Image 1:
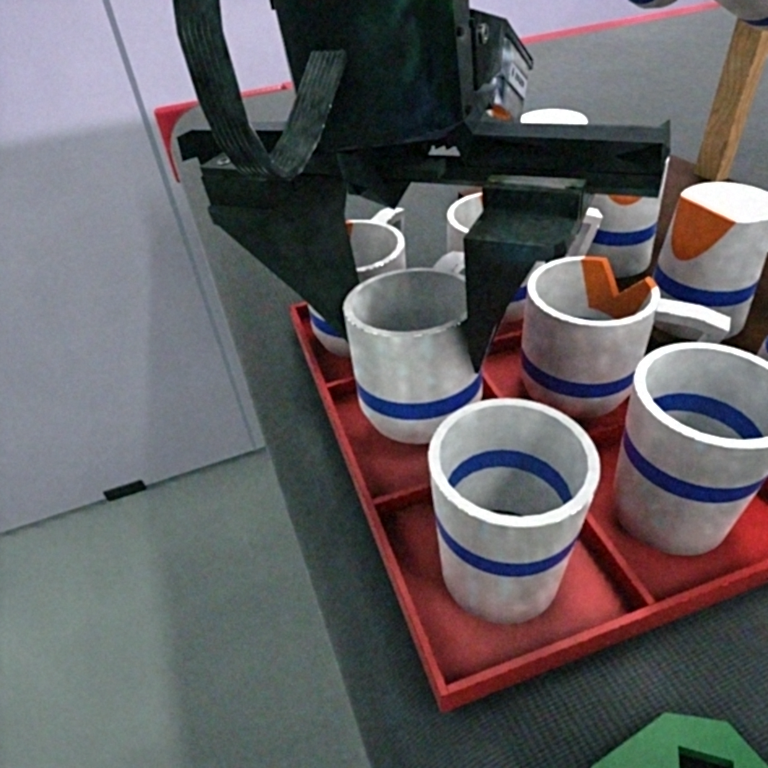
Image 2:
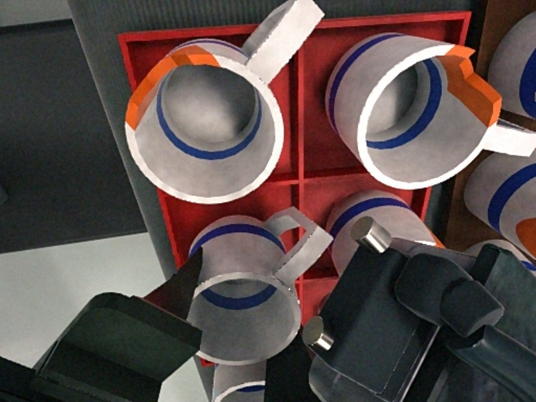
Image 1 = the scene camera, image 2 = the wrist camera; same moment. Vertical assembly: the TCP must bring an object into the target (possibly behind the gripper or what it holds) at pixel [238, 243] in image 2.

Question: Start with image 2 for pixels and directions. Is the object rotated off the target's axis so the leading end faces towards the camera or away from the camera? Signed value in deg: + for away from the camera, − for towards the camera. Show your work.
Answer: Leading end at x=237, y=250
50 mm back along its center line: x=239, y=309
If it were straight, that would be at x=241, y=316
The difference has a component of 6.5 px towards the camera
At about 1.45 px/mm, that's 6.5 / 1.45 = 4.5 mm
Its tail end leans asin(4.5 / 50) = 5° that way, so its leading end points away from the camera
=> 5
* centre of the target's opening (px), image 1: x=423, y=415
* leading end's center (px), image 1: x=421, y=408
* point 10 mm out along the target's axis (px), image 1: x=422, y=399
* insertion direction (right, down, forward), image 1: [0.07, 0.74, 0.67]
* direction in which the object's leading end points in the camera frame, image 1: [0.11, 0.79, 0.60]
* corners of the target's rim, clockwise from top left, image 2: x=163, y=196, x=298, y=183, x=299, y=280, x=187, y=294
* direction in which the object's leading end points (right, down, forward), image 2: [-0.10, -0.43, 0.90]
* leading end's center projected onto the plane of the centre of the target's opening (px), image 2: x=237, y=244
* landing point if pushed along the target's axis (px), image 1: x=421, y=416
